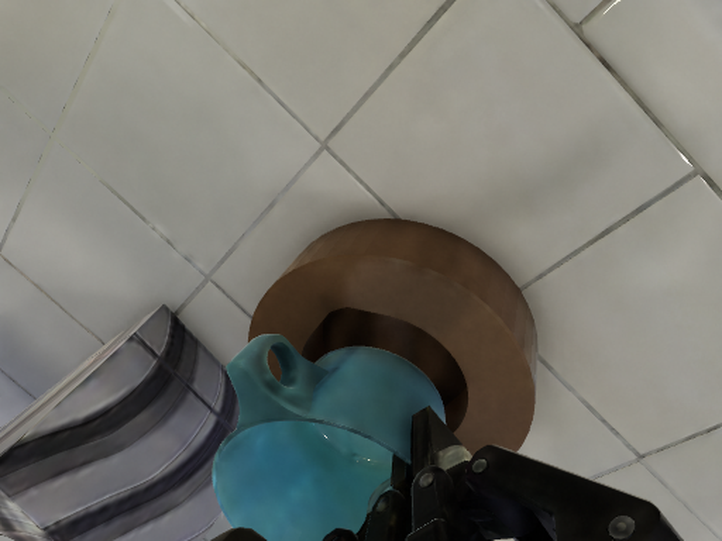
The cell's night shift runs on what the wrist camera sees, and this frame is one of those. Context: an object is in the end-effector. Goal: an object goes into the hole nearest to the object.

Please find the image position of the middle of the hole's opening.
(380, 386)

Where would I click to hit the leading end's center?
(374, 402)

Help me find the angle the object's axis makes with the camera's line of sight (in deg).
45

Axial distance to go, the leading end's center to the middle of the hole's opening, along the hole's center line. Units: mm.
3.0 mm

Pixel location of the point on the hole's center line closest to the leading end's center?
(378, 390)

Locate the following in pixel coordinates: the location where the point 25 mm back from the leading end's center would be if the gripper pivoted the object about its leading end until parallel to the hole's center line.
(358, 440)

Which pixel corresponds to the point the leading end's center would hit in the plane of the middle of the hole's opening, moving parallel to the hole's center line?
(376, 397)

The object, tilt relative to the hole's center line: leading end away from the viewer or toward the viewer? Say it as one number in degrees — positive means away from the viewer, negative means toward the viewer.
1

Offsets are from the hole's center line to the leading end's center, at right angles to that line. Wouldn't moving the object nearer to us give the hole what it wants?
Yes

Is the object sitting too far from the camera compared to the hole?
Yes

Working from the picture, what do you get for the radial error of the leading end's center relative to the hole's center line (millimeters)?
8.0
